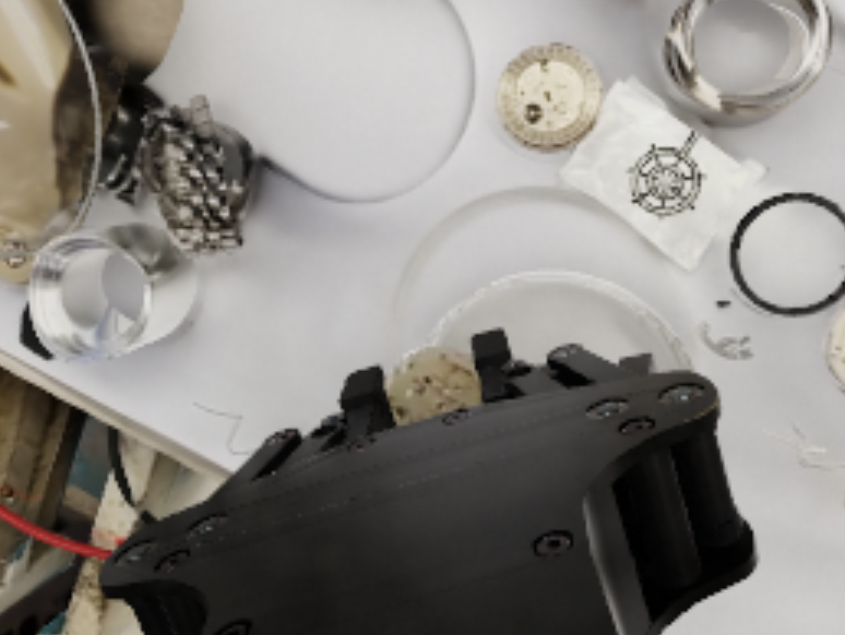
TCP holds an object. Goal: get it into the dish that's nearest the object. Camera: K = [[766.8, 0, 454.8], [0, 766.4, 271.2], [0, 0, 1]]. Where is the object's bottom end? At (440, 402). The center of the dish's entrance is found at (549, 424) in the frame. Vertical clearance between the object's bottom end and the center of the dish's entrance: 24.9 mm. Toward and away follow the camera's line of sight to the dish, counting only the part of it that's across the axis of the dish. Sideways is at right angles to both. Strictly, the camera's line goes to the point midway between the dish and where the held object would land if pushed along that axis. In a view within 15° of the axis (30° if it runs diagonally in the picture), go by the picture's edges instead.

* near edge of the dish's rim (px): (616, 297)
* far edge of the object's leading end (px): (416, 450)
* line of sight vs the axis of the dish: 18 degrees
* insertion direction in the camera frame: [0.20, -0.11, 0.97]
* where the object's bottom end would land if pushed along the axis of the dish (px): (462, 375)
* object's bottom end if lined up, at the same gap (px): (540, 458)
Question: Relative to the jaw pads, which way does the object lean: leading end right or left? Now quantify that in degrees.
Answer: Can't tell exactly from this view: somewhere between 29 degrees left and 29 degrees right. I'd look again from closer, or from another side.
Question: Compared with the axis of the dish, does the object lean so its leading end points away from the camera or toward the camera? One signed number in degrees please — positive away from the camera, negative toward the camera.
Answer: -3
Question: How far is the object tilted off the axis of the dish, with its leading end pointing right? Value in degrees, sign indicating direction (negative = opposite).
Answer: -3
